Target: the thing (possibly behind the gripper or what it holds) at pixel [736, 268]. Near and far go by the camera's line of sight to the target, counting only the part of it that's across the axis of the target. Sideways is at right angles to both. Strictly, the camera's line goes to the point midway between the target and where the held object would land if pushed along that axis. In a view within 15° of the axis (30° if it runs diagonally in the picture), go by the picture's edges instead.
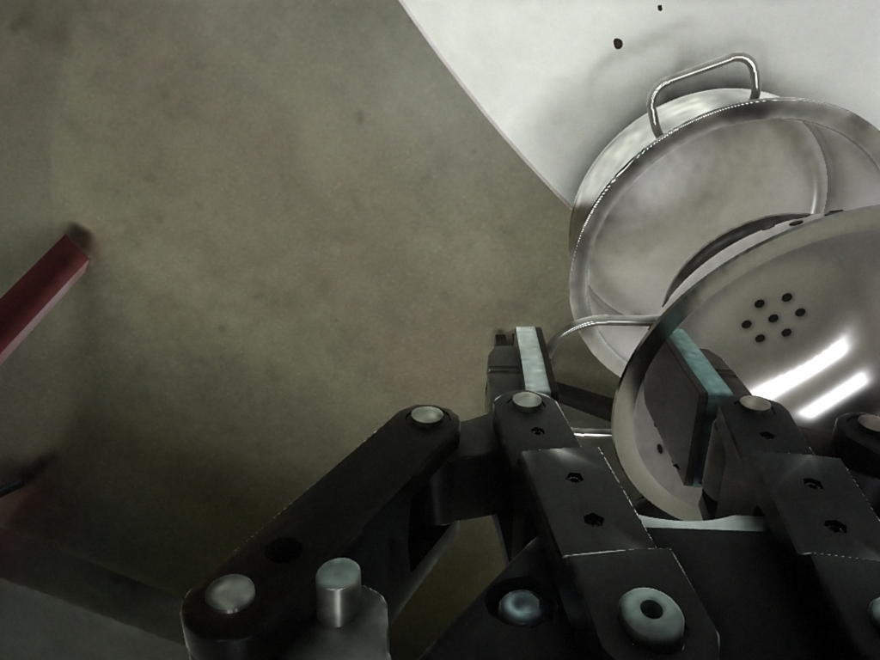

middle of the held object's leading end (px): (763, 303)
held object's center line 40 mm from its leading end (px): (831, 400)
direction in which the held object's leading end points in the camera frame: [0.00, -0.59, 0.81]
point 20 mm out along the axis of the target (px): (764, 303)
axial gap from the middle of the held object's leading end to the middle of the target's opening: 18 mm
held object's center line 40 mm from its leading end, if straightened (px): (836, 394)
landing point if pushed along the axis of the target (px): (738, 273)

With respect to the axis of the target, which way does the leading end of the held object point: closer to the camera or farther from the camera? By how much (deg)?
closer, 1.2°

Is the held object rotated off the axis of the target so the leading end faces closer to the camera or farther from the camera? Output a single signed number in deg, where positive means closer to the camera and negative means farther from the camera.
1.2

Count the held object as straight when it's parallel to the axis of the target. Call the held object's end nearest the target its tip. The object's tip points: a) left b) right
b

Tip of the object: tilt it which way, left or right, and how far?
2.2° to the left

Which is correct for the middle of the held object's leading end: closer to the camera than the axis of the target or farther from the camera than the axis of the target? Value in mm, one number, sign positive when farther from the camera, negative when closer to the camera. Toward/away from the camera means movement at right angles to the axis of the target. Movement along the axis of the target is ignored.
2

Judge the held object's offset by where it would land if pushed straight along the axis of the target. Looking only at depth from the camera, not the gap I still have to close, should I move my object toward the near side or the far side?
Toward the near side.
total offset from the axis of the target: 2 mm
